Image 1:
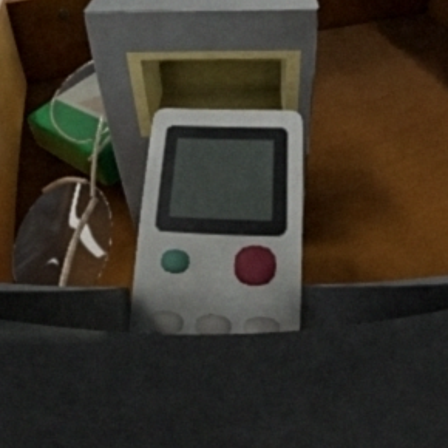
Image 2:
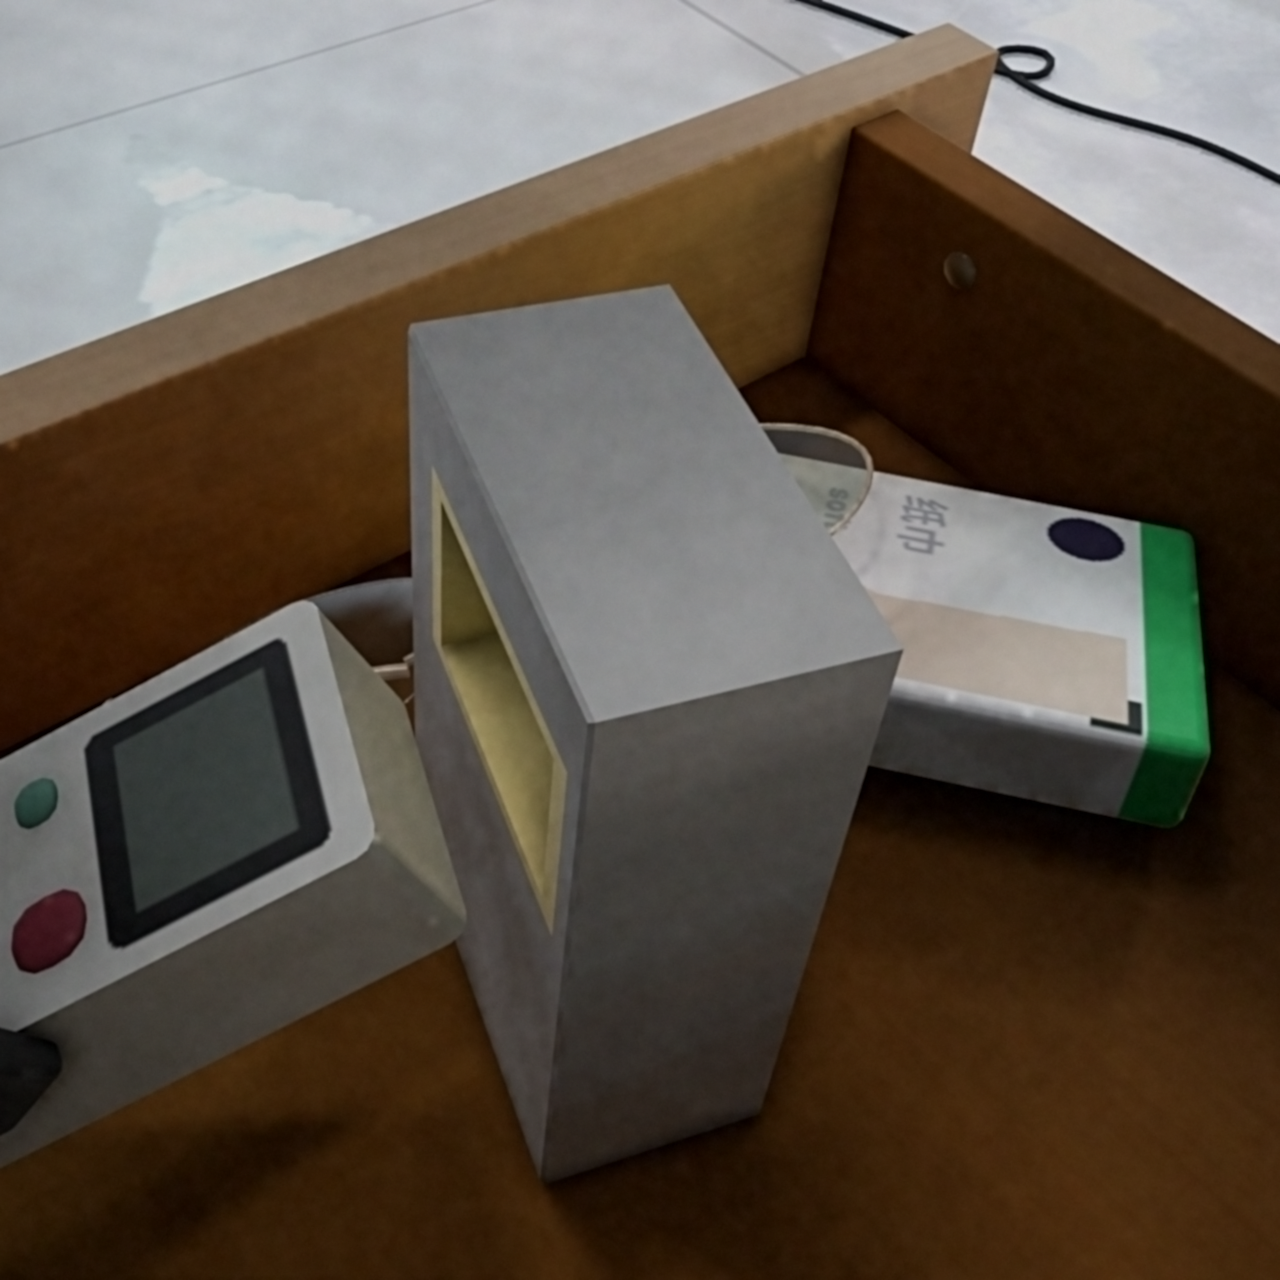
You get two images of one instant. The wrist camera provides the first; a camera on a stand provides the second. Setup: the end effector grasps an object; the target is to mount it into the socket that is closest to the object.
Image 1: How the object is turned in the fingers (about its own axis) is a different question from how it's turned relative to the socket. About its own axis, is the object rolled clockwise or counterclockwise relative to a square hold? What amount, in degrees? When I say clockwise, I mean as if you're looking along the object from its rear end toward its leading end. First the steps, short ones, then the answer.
Across its leading end, its midline runs from (165,126) to (298,128)
Square in the fingers, that would run from (163,122) to (297,132)
So it's rolled about 7° counterclockwise
Answer: 7 deg counterclockwise
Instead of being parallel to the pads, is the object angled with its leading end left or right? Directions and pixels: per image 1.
Right
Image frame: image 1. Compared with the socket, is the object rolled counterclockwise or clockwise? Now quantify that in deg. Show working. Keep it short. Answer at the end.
Across its leading end, its midline runs from (165,126) to (298,128)
Matched to the socket, that would run from (164,125) to (298,129)
So it's rolled about 1° counterclockwise
Answer: 1 deg counterclockwise
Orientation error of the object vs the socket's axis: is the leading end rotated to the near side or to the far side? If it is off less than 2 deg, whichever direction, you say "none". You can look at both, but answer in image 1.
Near side
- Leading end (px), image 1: (230,128)
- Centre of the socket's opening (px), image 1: (214,97)
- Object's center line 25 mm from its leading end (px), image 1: (225,211)
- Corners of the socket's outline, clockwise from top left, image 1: (140,59), (286,58), (284,130), (152,130)
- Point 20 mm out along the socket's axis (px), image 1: (210,138)
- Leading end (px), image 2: (391,759)
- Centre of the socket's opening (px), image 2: (490,696)
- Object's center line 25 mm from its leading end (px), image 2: (214,851)
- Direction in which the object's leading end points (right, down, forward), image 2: [0.88, -0.46, -0.08]
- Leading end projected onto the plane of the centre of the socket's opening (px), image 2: (504,732)
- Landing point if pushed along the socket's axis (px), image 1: (232,99)
